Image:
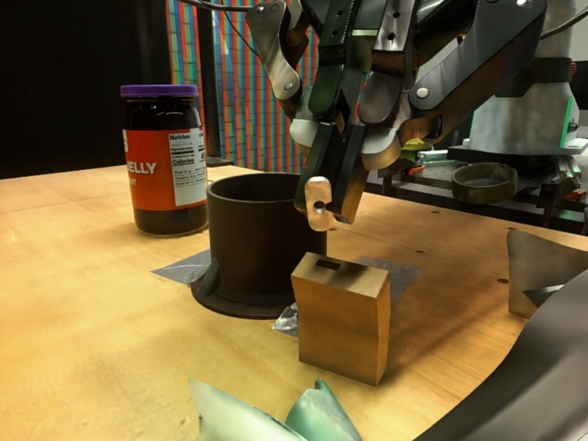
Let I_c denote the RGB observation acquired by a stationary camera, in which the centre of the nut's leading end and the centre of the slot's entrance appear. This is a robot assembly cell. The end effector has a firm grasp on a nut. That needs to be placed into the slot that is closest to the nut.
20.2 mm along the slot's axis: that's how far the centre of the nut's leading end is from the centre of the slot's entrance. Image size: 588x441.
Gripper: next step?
Turn the nut 25° clockwise, as seen from its rear end. Then push it straight in.
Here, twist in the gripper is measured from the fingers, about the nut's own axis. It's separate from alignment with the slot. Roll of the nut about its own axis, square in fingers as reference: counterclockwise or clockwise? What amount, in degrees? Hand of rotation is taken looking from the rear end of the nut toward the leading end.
counterclockwise, 25°
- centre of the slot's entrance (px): (327, 264)
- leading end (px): (322, 229)
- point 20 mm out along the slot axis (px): (322, 229)
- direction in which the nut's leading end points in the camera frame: [0.12, 0.80, 0.59]
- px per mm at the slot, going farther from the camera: 1.6
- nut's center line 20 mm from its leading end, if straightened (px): (316, 188)
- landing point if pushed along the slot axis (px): (327, 265)
